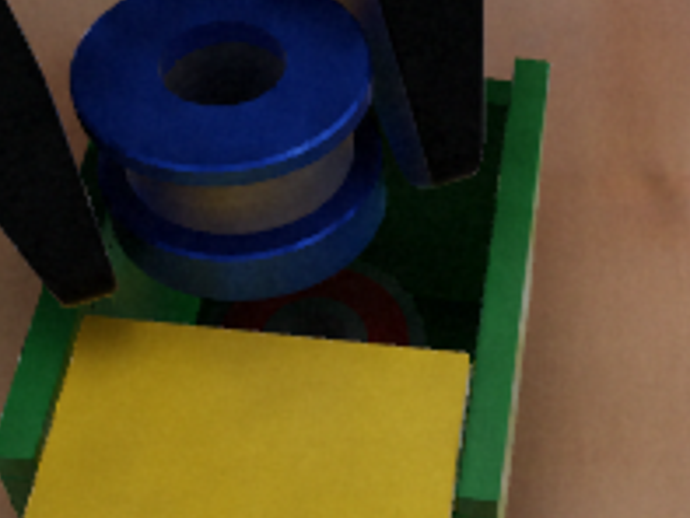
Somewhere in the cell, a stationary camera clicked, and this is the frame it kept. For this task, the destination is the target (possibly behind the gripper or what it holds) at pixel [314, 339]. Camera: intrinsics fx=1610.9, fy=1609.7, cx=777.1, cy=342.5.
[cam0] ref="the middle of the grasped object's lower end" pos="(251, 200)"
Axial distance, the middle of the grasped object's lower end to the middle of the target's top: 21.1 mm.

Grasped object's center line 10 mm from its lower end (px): (231, 104)
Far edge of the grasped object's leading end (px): (241, 107)
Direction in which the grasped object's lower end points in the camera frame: [-0.12, 0.60, 0.79]
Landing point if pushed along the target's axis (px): (273, 350)
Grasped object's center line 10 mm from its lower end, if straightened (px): (238, 112)
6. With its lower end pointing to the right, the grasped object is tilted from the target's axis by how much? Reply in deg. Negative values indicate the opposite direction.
2
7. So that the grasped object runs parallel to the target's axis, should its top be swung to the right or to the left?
Right
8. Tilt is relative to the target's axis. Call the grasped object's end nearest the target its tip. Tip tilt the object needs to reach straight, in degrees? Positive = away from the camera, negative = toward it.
+5°
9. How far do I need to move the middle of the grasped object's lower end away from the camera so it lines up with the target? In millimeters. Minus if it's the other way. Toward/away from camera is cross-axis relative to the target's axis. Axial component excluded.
0.6
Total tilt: 5°
